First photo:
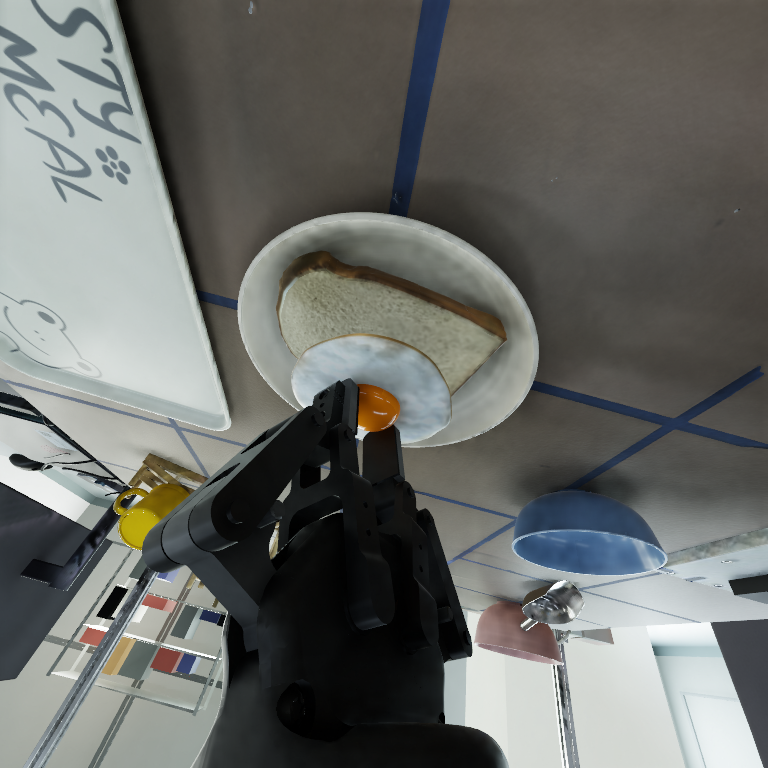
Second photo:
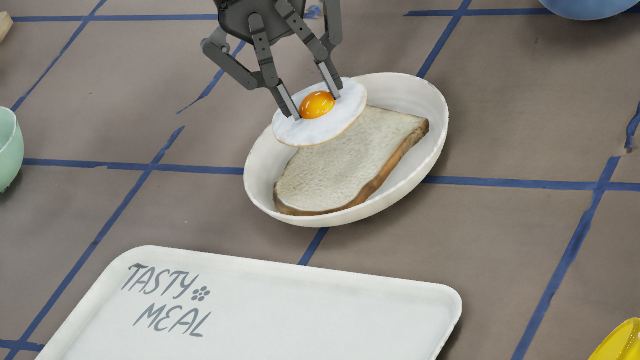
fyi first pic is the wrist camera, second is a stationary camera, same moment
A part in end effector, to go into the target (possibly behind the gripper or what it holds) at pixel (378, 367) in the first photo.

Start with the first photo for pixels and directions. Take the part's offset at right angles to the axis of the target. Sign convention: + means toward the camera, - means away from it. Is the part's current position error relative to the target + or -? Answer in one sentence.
The error is +.
